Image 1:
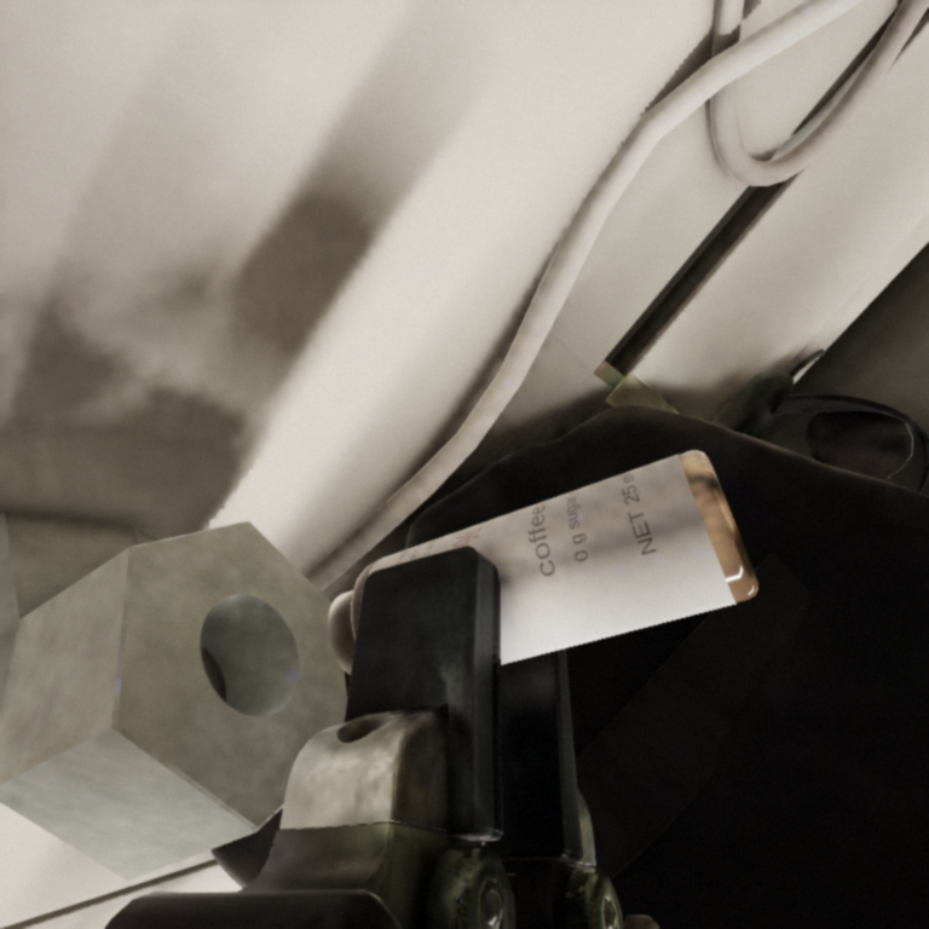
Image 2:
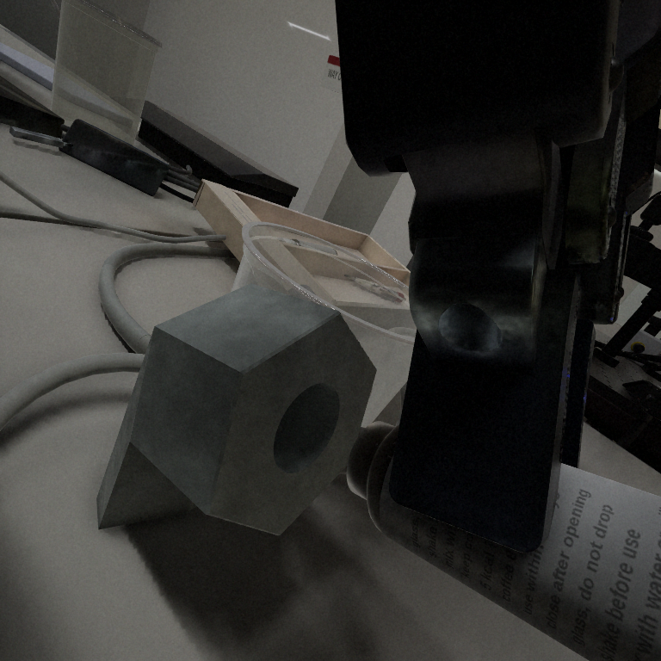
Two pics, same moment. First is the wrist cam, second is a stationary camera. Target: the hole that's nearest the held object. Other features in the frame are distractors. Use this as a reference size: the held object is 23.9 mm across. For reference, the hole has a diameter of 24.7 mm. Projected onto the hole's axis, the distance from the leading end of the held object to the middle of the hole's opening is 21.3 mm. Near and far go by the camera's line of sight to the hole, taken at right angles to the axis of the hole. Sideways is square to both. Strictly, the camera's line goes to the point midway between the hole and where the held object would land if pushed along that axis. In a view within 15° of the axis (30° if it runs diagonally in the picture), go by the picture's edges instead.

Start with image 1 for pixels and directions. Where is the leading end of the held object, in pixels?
[354, 634]
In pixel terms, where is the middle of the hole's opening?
[253, 652]
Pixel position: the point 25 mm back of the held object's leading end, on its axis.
[470, 599]
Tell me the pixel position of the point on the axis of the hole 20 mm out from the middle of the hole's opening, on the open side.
[328, 614]
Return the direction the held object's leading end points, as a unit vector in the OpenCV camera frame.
[-0.88, 0.34, 0.33]
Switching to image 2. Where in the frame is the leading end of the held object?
[370, 457]
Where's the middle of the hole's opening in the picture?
[309, 428]
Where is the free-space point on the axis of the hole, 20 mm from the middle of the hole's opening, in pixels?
[373, 464]
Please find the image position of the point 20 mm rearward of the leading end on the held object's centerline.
[459, 498]
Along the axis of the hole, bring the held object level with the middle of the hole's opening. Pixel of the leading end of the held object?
[299, 417]
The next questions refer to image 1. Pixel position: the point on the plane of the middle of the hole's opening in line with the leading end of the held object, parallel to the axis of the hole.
[274, 674]
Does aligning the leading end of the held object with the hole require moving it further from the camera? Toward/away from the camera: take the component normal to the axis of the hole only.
No
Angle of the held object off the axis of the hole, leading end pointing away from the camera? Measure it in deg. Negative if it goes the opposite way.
-1.1
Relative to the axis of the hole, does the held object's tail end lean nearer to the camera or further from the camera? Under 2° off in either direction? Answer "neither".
neither
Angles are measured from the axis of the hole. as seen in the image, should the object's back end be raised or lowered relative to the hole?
it should be raised.
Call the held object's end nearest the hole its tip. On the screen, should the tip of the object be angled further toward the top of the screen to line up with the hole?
No
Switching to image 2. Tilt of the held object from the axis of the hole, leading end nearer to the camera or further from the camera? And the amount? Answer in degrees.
Further, 6.9°
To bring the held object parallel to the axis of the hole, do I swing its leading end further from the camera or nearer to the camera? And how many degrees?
Nearer, 6.9°
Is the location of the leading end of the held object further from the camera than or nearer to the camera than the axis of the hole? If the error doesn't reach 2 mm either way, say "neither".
Nearer
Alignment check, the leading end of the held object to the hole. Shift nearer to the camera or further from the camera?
Further
